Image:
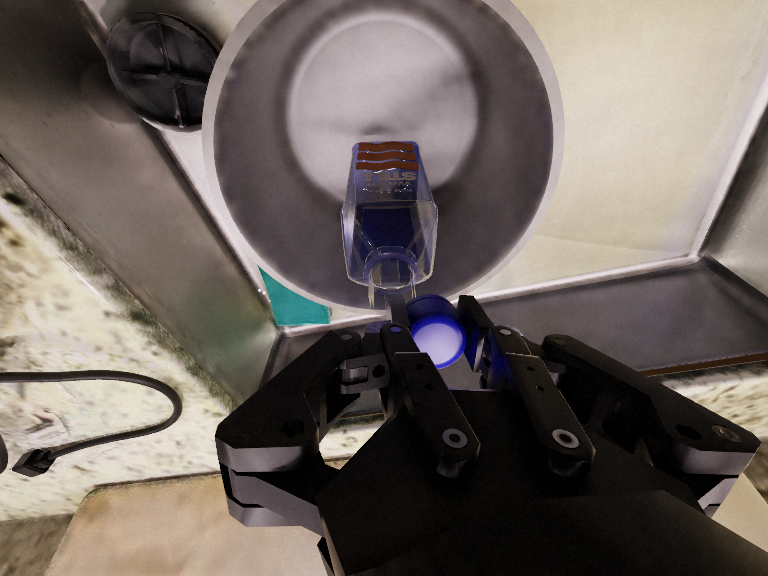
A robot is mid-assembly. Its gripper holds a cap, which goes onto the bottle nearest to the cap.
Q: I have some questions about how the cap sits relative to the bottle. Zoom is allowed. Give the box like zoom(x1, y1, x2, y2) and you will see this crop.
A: zoom(330, 270, 500, 440)
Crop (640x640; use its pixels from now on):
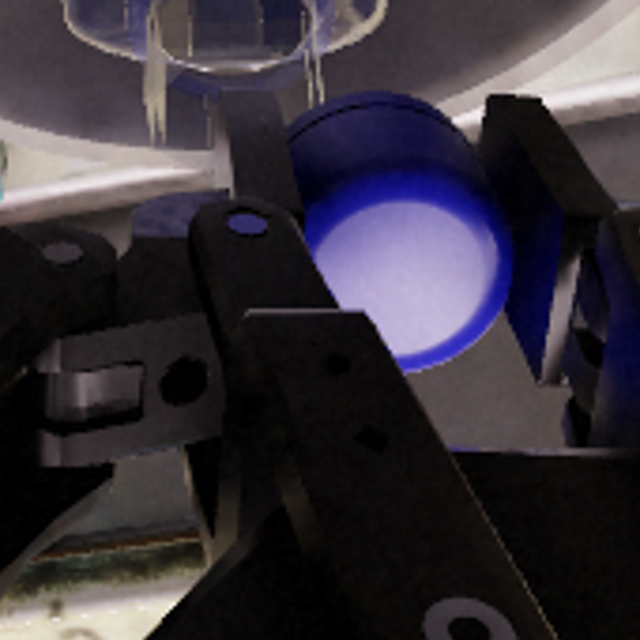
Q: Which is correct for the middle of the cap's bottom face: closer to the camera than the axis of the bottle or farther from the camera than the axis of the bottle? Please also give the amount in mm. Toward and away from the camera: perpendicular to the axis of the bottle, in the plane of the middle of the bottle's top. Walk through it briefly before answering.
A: Leading end at (368, 195), bottle at (235, 114)
Gap along the axis ≈ 7.8 mm
Pushed straight on, it lands at (361, 156)
Its miss has a component of 55.3 px farther from the camera
Scale that way ≈ 5.14 px/mm
Offset = 55.3 / 5.14 = 10.8 mm
Final answer: farther, 10.8 mm
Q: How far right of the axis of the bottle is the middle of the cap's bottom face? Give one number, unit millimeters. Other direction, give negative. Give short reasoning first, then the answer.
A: Leading end at (368, 195), bottle at (235, 114)
Gap along the axis ≈ 7.8 mm
Pushed straight on, it lands at (361, 156)
Its miss has a component of 120.7 px right
Scale that way ≈ 7.06 px/mm
Offset = 120.7 / 7.06 = 17.1 mm
Final answer: +17.1
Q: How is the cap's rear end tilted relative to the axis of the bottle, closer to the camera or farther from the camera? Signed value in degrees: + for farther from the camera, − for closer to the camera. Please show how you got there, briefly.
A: If it were straight, the cap would be seen about 46° from end-on
It's seen about 29° from end-on
Its rear end leans 46 - 29 = 17° closer to the camera, so its leading end points farther from the camera
Final answer: -17
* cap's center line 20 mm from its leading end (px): (393, 269)
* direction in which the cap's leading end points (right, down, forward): [-0.03, -0.37, 0.93]
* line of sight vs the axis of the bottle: 42°
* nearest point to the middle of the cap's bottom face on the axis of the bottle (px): (237, 153)
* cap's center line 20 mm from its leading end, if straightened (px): (386, 308)
